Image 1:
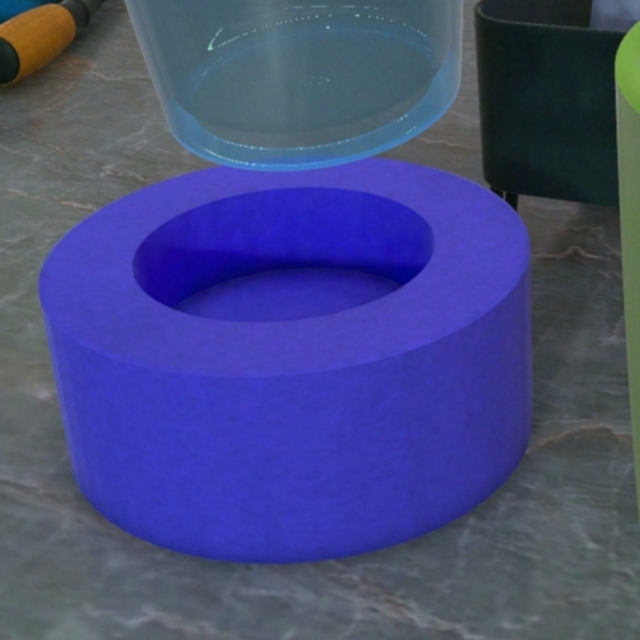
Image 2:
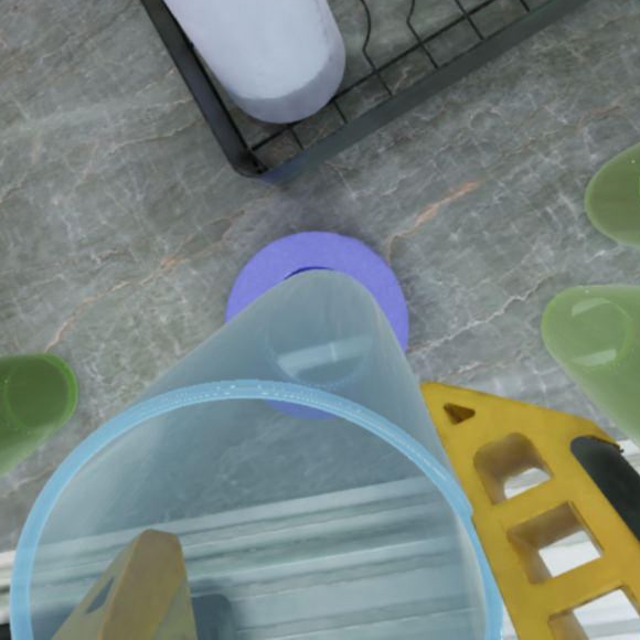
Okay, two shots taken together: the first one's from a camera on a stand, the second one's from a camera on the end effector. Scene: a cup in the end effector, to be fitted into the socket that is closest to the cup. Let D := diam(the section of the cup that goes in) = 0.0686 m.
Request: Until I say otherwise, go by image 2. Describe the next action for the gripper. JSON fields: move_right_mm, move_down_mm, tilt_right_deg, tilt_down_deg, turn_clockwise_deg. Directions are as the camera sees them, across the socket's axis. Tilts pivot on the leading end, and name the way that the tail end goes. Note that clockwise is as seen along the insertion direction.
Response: {"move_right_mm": -10.1, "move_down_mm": 5.5, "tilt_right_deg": -4, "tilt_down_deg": -7, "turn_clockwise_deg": 0}
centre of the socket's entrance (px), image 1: [283, 248]
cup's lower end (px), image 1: [313, 97]
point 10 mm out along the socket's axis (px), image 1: [279, 209]
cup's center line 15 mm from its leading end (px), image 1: [303, 34]
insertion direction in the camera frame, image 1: [0.08, 0.88, 0.48]
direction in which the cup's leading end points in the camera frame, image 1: [0.14, 0.80, 0.58]
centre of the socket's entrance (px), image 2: [314, 324]
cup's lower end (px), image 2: [321, 330]
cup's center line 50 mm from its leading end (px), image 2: [311, 375]
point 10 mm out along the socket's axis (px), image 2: [311, 328]
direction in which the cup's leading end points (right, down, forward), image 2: [0.02, -0.07, 1.00]
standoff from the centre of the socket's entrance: 38.3 mm
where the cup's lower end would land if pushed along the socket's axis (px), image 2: [331, 315]
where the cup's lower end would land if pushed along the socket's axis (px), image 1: [326, 256]
